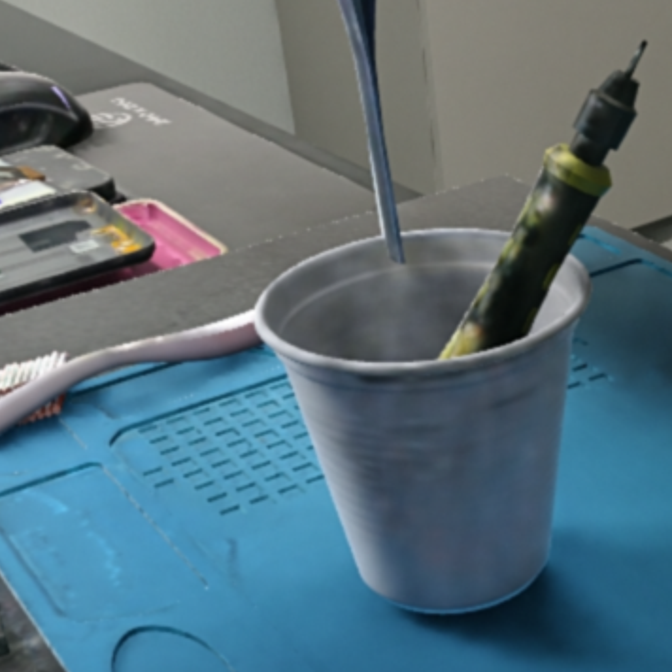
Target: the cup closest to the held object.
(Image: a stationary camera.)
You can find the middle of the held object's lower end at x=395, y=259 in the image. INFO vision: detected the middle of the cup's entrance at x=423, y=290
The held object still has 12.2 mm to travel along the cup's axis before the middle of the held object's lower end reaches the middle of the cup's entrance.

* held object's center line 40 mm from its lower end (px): x=363, y=50
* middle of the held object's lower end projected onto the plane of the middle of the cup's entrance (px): x=402, y=316
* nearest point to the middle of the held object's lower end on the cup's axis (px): x=416, y=234

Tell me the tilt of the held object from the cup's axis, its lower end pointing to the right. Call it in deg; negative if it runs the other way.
2

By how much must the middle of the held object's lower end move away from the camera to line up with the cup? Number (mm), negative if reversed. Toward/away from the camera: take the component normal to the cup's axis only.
11.8

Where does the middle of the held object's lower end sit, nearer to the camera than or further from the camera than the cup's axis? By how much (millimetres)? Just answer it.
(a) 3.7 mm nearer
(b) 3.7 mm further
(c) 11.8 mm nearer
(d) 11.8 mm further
c

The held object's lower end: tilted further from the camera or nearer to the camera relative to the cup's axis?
nearer

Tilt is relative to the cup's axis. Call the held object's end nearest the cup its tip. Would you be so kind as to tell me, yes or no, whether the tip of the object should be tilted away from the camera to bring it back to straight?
Yes
